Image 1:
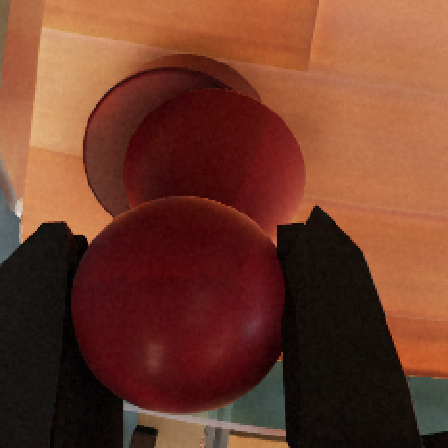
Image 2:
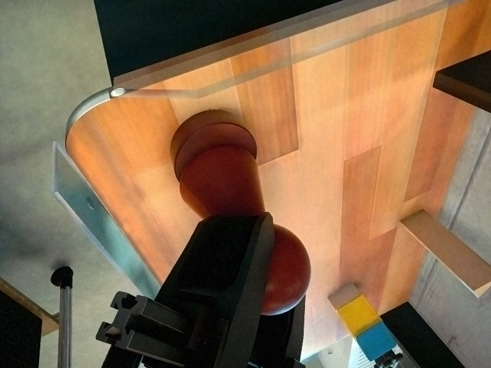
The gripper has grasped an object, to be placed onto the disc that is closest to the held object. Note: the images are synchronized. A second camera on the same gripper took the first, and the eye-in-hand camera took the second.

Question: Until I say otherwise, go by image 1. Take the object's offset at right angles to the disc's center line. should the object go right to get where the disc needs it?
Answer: no
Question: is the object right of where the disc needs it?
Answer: yes
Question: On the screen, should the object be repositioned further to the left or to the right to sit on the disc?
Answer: It should be repositioned further to the left.
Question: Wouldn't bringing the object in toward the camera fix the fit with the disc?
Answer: Yes
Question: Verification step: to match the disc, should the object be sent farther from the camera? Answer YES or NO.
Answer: NO
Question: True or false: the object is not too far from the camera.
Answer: False
